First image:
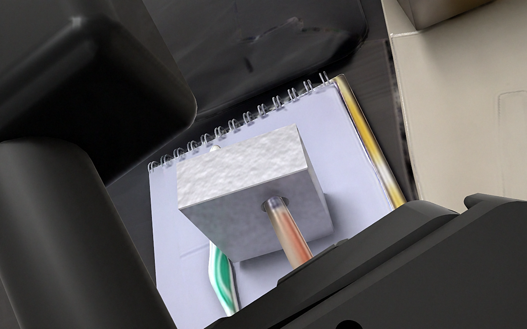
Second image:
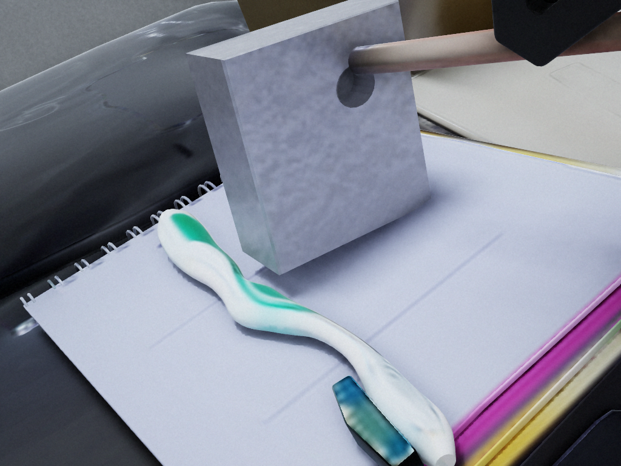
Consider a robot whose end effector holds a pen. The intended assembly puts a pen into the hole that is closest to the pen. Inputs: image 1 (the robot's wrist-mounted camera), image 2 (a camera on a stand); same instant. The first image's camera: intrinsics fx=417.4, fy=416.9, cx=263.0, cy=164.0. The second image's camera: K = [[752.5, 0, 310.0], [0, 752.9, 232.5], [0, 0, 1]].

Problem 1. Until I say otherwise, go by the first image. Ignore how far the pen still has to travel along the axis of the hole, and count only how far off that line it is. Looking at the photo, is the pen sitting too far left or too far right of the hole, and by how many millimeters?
Too far left, 0.8 mm
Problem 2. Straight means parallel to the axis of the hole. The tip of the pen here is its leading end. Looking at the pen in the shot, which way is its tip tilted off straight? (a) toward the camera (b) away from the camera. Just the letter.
b
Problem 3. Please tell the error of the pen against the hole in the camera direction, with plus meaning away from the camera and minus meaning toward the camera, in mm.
-8.1 mm
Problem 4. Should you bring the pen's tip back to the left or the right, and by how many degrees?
The right, 12°
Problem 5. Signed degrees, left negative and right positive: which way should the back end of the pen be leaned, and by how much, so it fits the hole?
-12°
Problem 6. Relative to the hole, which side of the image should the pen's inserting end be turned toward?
Right
